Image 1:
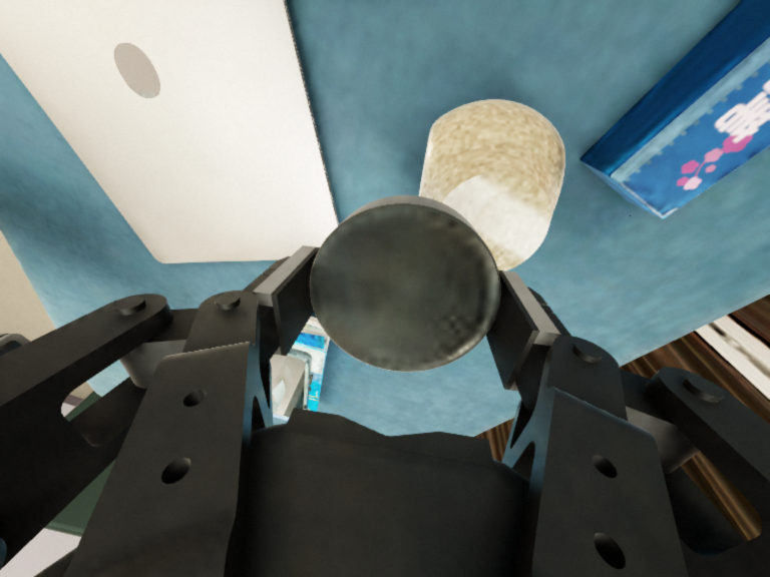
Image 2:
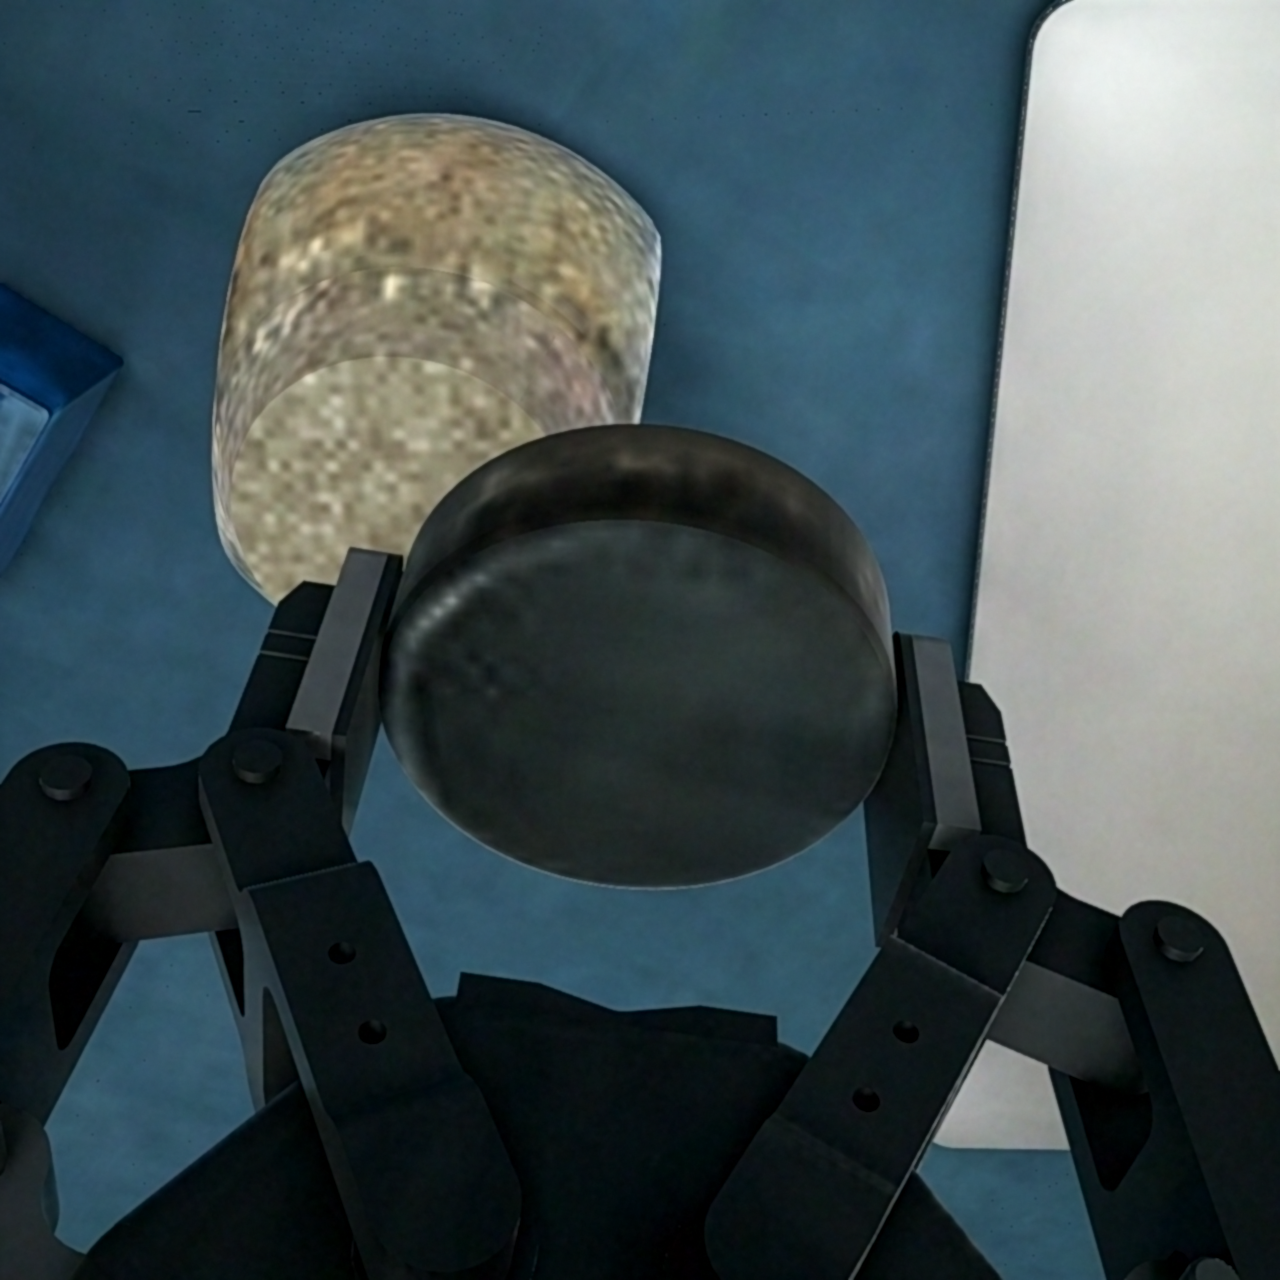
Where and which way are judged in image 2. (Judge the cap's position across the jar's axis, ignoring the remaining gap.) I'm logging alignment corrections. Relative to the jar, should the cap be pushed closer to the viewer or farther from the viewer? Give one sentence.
It should be pushed farther from the viewer.
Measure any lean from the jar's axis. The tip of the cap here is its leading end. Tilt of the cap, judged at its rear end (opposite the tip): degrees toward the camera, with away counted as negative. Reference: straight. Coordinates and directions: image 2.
-10°
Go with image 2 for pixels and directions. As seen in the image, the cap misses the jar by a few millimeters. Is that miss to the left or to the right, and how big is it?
To the right, 37 mm
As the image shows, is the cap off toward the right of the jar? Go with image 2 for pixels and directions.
Yes
